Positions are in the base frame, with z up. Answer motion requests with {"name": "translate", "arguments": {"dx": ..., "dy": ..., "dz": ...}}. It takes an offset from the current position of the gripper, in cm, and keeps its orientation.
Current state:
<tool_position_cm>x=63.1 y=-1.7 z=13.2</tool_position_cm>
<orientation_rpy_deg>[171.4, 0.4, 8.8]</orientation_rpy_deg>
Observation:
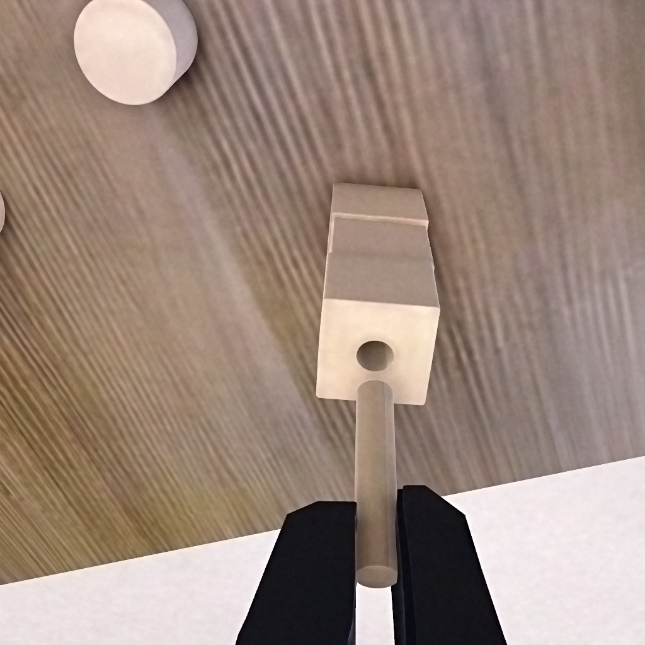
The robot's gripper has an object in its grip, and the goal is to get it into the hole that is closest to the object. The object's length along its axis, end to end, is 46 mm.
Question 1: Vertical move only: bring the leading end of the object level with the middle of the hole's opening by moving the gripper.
{"name": "translate", "arguments": {"dx": 0.0, "dy": 0.0, "dz": -1.5}}
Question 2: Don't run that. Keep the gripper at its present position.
{"name": "translate", "arguments": {"dx": 0.0, "dy": 0.0, "dz": 0.0}}
